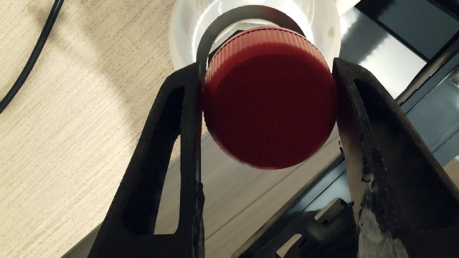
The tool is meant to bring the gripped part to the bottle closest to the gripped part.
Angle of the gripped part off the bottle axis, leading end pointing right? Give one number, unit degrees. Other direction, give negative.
-2
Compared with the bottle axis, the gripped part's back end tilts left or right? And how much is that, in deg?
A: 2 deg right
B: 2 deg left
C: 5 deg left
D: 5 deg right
A
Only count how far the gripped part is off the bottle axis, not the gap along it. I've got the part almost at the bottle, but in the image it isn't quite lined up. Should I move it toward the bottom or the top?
top
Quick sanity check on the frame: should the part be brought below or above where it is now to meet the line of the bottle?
Above
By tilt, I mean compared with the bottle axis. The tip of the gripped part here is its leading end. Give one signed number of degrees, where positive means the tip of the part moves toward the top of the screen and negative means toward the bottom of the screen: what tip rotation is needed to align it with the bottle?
-3
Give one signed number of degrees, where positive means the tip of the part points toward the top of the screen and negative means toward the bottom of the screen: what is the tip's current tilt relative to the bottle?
3
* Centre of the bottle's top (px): [253, 77]
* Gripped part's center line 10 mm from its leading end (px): [269, 102]
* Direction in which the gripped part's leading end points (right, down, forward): [0.01, -0.39, 0.92]
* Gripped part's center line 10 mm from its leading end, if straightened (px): [267, 99]
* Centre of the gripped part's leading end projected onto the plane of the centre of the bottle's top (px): [266, 81]
